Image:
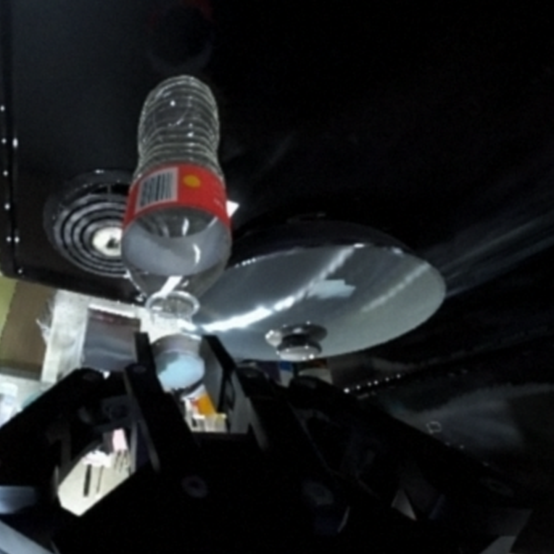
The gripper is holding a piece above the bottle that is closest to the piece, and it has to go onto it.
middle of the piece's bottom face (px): (173, 353)
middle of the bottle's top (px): (170, 322)
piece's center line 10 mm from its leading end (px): (176, 369)
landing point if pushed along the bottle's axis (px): (174, 320)
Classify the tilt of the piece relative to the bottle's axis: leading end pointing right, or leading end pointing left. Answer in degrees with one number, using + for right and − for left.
-8
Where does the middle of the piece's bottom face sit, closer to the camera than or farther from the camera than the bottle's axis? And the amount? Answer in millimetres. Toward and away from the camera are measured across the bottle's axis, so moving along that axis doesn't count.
2.5 mm closer
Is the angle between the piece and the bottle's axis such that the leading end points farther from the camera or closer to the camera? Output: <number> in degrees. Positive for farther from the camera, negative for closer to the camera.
21
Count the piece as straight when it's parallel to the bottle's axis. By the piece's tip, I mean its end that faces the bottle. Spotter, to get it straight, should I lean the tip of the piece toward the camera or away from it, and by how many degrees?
Toward the camera, 21°
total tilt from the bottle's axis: 22°
